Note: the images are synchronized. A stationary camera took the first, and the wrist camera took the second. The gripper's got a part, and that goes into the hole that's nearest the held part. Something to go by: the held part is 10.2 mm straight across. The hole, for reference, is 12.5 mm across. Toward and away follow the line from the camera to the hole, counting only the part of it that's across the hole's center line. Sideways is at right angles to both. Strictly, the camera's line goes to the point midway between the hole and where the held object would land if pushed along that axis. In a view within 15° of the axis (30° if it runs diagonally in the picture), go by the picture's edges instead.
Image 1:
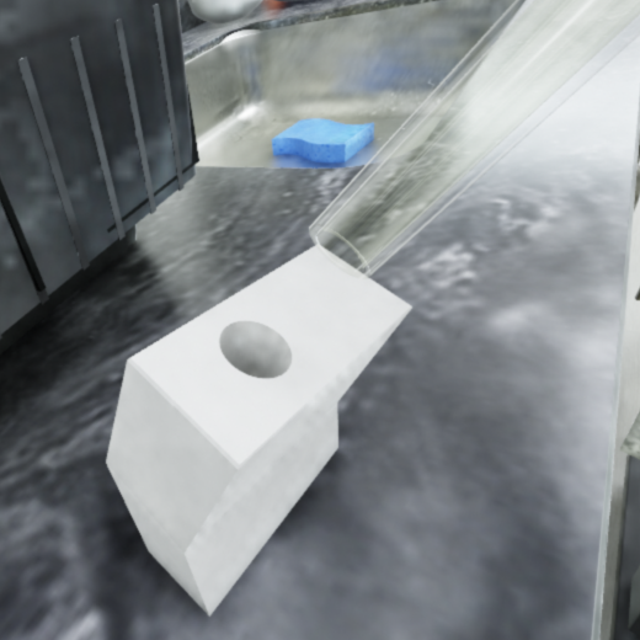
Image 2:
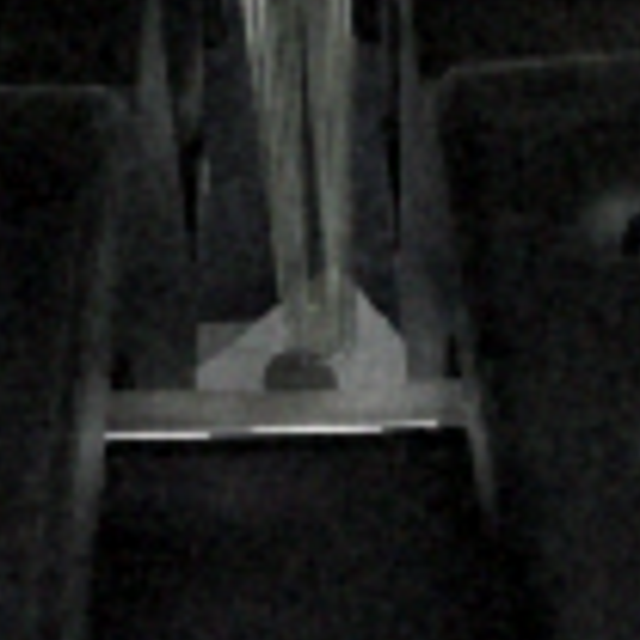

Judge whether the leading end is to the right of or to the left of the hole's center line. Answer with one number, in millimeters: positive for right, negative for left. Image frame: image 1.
4.0
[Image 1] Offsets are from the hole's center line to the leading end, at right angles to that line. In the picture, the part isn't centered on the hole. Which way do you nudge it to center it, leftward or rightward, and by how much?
Leftward, 4.0 mm
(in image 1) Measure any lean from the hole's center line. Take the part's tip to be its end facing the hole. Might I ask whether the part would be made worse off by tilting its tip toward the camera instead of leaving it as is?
Yes
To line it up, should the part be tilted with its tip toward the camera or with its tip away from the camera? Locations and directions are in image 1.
Tilt it 10° with its tip away from the camera.
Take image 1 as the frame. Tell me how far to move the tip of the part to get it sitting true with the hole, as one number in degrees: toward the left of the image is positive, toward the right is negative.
-16°
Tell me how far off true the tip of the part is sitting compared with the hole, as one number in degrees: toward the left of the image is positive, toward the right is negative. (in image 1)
16°
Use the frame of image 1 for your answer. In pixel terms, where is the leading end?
[338, 251]
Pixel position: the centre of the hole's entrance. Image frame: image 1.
[255, 348]
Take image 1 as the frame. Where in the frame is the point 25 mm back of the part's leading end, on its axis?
[515, 75]
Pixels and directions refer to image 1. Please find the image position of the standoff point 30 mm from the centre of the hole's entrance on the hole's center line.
[333, 192]
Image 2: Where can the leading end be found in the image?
[320, 337]
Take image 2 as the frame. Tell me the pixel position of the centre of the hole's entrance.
[300, 385]
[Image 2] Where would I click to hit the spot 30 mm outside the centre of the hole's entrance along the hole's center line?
[362, 335]
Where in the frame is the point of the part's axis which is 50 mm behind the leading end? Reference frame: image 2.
[313, 229]
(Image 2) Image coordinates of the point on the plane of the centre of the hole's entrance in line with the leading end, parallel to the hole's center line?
[276, 375]
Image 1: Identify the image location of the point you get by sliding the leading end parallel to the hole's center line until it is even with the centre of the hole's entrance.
[279, 357]
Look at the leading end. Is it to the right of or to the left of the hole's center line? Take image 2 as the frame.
Left
